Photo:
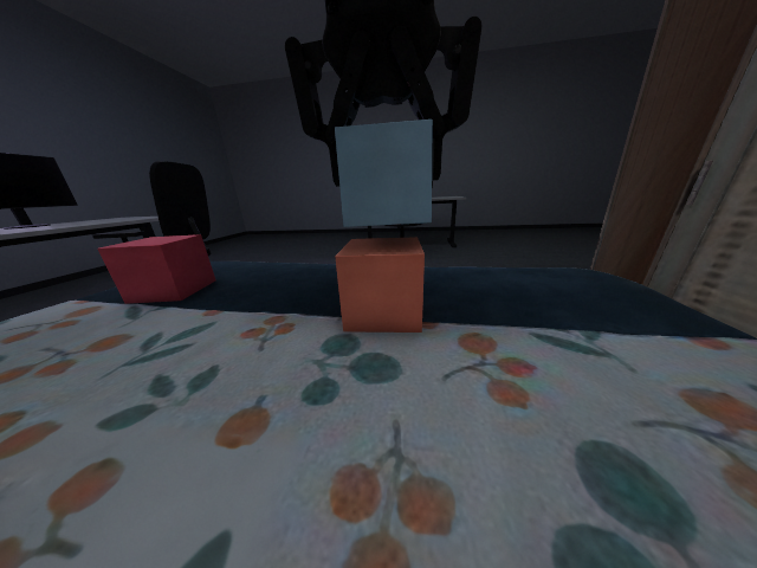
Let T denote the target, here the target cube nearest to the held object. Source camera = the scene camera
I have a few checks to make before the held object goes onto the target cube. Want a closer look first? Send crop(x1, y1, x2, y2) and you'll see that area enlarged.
crop(300, 130, 490, 320)
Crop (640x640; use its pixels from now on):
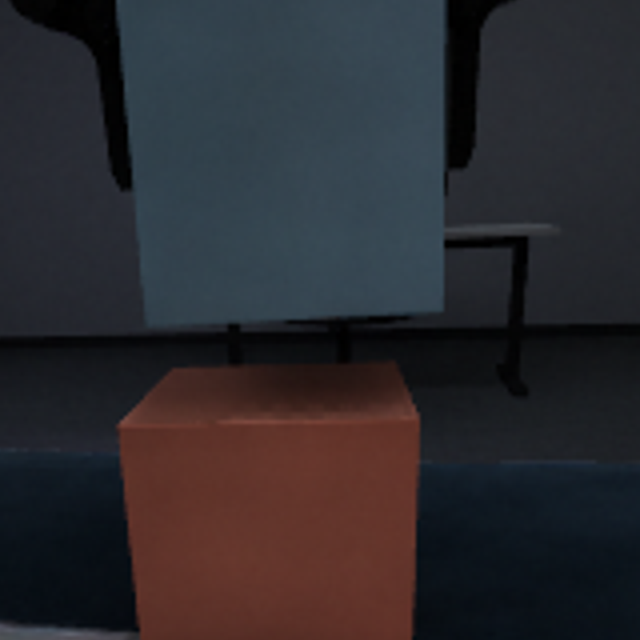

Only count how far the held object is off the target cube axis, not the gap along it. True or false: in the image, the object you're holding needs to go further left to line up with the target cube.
True

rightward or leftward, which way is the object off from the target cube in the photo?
rightward

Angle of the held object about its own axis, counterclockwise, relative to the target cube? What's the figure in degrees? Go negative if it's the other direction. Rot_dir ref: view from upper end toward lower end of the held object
1

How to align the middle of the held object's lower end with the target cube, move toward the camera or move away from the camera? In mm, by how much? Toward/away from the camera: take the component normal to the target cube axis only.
Hard to tell from this view: somewhere between 17.0 mm toward and 4.0 mm away. I'd look again from closer, or from another side.

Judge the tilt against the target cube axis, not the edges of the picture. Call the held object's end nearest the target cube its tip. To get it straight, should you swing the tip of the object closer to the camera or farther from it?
farther

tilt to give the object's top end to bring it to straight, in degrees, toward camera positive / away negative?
+7°
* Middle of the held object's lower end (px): (296, 319)
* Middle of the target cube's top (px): (275, 388)
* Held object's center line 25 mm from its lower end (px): (292, 223)
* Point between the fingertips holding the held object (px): (291, 202)
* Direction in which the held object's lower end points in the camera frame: [0.05, 0.97, 0.25]
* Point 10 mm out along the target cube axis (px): (273, 350)
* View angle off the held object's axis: 90°
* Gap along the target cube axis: 16.2 mm
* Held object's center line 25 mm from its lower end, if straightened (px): (293, 222)
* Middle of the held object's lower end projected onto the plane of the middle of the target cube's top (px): (297, 378)
